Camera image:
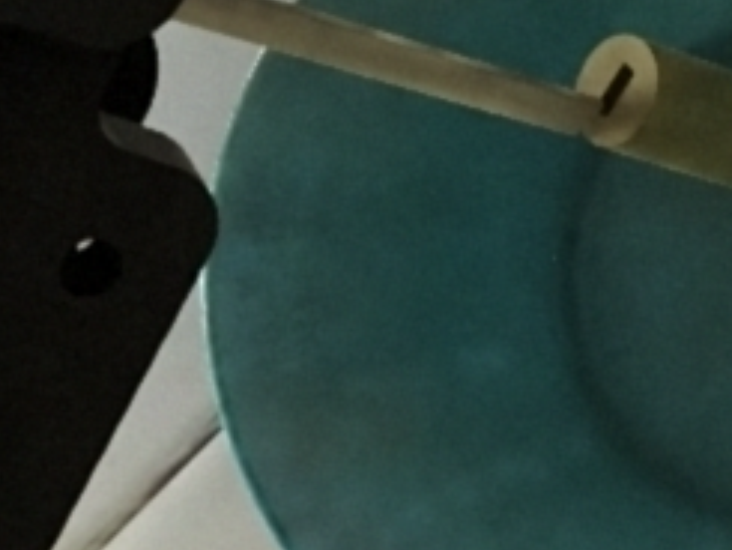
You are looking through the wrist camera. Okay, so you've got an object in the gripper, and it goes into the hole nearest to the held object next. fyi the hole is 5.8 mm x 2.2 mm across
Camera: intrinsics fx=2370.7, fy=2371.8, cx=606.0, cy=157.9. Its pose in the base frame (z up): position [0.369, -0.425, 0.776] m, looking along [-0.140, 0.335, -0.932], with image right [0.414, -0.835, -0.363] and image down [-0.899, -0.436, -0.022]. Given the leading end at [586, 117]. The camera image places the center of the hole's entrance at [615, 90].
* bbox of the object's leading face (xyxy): [569, 96, 604, 137]
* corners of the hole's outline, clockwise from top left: [624, 61], [635, 72], [605, 119], [594, 107]
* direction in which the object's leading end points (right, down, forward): [0.67, 0.19, 0.72]
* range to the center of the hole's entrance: 24.0 cm
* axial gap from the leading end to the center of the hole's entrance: 0.1 mm
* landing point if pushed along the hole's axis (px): [587, 117]

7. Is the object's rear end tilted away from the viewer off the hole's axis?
no

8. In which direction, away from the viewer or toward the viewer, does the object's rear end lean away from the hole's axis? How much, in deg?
toward, 2°

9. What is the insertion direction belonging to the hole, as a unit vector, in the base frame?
[0.00, -0.44, -0.90]

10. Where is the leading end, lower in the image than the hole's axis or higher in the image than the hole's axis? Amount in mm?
lower, 3.5 mm

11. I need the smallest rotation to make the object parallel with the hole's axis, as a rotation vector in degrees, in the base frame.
[-2, 0, 0]

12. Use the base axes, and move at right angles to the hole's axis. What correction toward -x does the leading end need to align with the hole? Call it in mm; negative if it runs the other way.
-3.9

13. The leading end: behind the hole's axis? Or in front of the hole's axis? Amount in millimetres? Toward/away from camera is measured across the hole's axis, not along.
behind, 2.7 mm

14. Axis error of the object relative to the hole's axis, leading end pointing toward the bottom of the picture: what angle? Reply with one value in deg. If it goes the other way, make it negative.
-1
